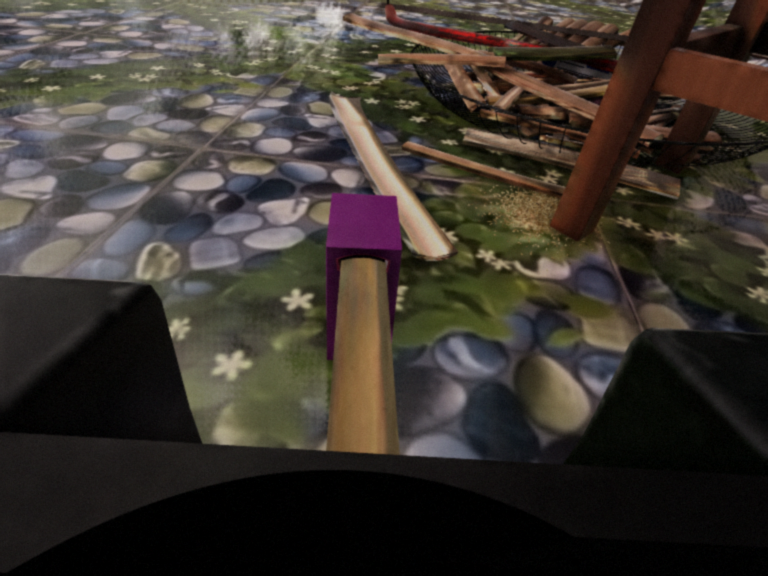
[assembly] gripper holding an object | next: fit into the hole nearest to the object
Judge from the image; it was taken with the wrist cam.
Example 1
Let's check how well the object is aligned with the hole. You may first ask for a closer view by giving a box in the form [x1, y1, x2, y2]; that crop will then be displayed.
[270, 230, 450, 410]
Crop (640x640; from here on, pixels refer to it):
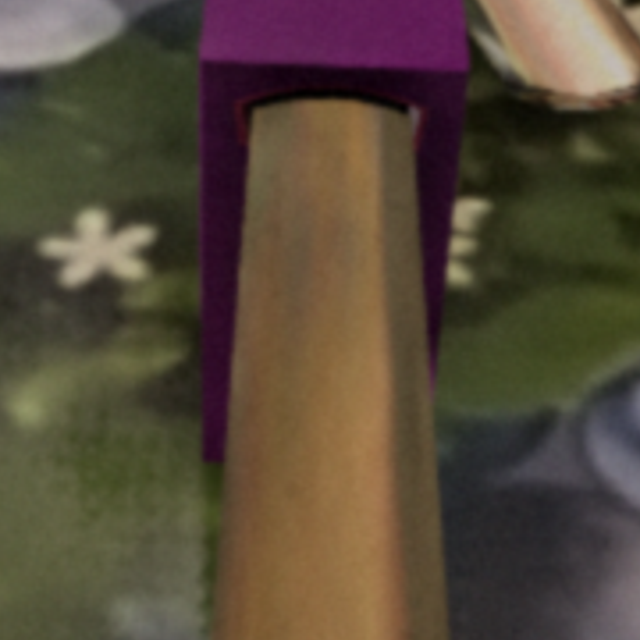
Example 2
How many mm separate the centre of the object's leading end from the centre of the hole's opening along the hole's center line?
4.6 mm
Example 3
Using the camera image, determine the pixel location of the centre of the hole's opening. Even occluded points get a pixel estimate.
(330,116)
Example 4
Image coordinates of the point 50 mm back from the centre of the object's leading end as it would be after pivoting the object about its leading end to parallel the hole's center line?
(330,373)
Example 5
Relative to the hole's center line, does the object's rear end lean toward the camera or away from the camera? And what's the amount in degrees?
toward, 5 deg
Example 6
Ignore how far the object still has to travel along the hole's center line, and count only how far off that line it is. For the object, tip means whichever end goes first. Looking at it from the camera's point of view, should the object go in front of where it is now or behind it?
behind
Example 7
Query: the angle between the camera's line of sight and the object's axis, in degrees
31 deg
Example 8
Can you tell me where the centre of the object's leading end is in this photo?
(332,119)
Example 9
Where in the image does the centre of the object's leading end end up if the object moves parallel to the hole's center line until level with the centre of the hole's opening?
(332,100)
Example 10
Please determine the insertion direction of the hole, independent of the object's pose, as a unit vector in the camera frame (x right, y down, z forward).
[-0.03, -0.63, 0.78]
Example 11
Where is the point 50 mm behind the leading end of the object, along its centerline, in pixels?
(331,344)
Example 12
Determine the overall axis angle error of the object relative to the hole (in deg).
5 deg
